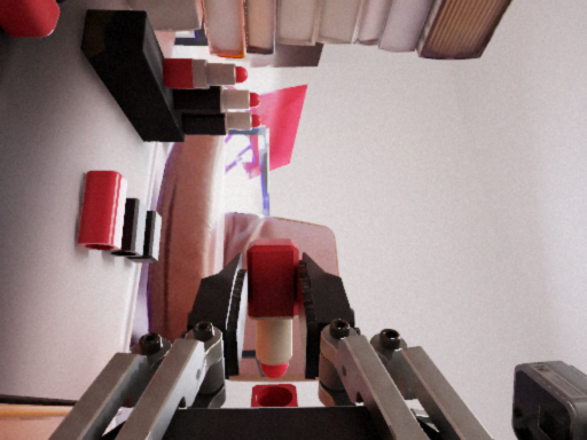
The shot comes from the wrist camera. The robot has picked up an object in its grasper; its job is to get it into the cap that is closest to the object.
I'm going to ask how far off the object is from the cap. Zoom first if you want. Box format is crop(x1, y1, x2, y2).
crop(170, 230, 380, 440)
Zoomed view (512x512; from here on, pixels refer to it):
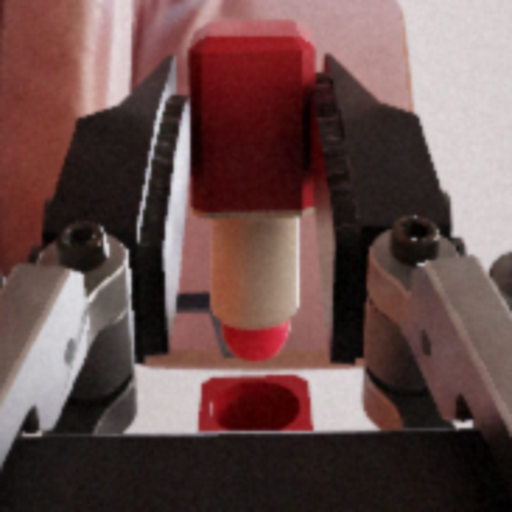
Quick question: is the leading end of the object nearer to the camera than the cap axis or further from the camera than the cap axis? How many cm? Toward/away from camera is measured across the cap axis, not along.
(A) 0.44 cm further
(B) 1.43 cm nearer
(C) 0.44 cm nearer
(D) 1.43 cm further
C
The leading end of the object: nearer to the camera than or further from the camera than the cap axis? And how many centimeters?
nearer, 0.44 cm
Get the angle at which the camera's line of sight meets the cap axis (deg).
57.1°
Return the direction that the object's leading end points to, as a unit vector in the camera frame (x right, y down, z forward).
[0.00, 0.99, 0.13]
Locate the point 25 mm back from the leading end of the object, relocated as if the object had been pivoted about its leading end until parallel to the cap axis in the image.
[255, 222]
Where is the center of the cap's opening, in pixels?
[255, 407]
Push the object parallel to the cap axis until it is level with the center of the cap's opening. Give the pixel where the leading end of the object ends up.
[255, 421]
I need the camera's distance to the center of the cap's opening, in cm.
19.6 cm
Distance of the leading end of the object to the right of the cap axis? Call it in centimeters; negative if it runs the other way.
0.01
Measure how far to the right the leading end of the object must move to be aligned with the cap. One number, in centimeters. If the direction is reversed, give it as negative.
-0.01
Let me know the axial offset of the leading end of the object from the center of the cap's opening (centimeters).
1.27 cm
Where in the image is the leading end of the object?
[255, 356]
